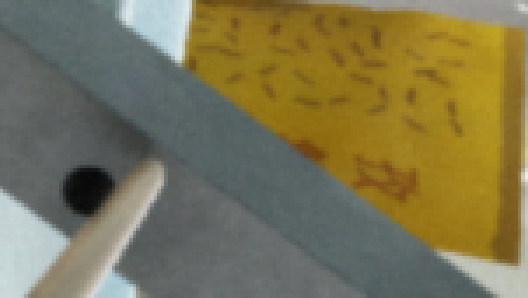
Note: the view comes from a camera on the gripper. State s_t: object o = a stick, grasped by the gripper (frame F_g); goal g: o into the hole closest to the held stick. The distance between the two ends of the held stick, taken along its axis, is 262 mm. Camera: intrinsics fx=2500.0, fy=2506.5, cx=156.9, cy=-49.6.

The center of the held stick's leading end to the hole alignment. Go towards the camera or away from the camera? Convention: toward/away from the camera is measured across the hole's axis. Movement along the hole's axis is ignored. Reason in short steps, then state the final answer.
Leading end at (152, 169), hole at (89, 191)
Gap along the axis ≈ 2.0 mm
Pushed straight in, it lands at (154, 164)
Its miss has a component of 47.5 px towards the camera
Scale that way ≈ 8.35 px/mm
Offset = 47.5 / 8.35 = 5.7 mm
Answer: Away

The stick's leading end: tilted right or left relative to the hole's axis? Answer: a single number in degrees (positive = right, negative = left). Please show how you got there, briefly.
Leading end at (152, 169)
30 mm back along its center line: (92, 253)
If it were straight, that would be at (120, 268)
The difference has a component of 31.9 px left
At about 9.97 px/mm, that's 31.9 / 9.97 = 3.2 mm
Its rear end leans asin(3.2 / 30) = 6° that way, so its leading end points right
Answer: +6

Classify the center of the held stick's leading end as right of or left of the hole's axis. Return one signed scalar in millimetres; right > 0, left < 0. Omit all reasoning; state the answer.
+5.8
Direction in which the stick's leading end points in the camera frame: [0.20, -0.20, 0.96]
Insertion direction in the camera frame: [0.10, -0.24, 0.96]
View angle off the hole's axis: 21 deg
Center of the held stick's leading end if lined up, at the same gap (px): (87, 197)
